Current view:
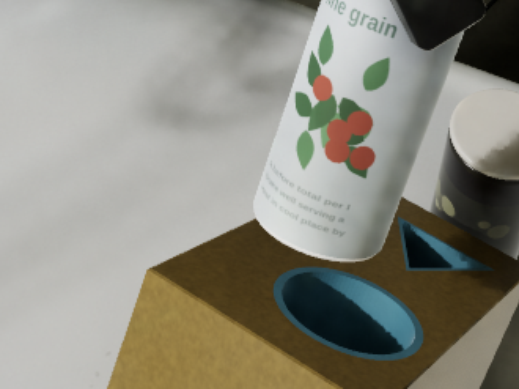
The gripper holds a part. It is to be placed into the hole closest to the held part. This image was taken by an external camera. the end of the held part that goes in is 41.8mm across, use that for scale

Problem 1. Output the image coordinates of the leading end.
(316, 228)

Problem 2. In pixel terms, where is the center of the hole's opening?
(349, 311)

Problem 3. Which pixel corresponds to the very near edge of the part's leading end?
(303, 255)

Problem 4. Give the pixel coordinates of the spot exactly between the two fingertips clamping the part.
(414, 9)

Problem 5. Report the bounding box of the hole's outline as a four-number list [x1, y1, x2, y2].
[282, 271, 415, 354]

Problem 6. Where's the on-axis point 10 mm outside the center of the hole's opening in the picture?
(360, 283)

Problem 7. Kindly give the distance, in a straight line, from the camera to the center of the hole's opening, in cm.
36.2 cm

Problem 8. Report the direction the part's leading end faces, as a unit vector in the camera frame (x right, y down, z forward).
[-0.34, 0.89, 0.30]

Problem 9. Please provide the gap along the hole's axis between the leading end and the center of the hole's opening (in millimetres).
21.3

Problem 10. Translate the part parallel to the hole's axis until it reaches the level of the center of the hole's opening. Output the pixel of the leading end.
(293, 287)

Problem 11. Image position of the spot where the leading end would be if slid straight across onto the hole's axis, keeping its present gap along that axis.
(372, 252)

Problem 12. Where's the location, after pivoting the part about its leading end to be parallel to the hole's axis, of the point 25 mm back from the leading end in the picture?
(343, 156)

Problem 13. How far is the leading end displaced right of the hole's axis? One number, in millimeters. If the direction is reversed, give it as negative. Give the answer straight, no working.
-18.6

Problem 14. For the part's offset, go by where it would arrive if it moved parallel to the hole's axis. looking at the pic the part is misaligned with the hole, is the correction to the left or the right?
to the right

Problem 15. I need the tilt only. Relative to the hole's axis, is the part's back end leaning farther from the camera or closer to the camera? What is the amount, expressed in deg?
0 degrees
